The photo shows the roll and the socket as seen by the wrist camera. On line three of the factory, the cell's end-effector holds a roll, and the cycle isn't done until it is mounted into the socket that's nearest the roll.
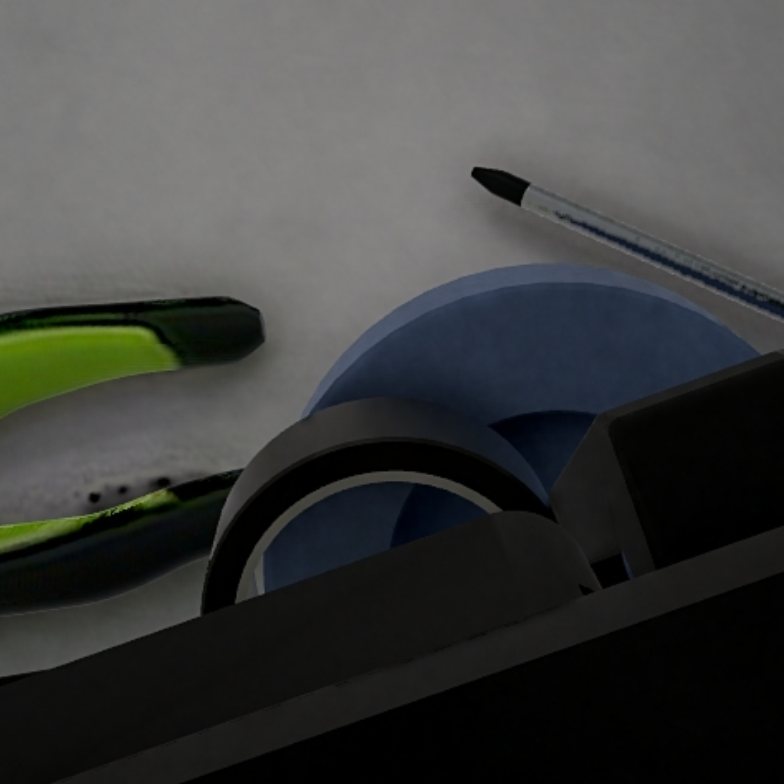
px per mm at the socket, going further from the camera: 6.2
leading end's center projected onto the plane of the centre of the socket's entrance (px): (388, 545)
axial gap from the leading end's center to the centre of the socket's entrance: 0.007 m
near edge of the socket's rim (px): (542, 410)
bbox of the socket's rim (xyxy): [388, 410, 729, 732]
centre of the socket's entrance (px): (557, 574)
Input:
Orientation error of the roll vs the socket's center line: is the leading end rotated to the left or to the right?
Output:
left
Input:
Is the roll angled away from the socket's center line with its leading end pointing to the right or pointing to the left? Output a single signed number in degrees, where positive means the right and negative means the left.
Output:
-4
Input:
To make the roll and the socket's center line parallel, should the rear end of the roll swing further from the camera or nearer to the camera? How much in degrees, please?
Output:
2 degrees nearer
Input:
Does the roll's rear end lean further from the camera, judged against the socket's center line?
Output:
yes
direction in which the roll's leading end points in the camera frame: [-0.02, -0.19, 0.98]
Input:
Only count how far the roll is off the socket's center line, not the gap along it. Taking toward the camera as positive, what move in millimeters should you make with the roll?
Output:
-7 mm
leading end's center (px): (387, 562)
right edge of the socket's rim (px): (729, 559)
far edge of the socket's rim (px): (571, 731)
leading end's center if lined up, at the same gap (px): (562, 592)
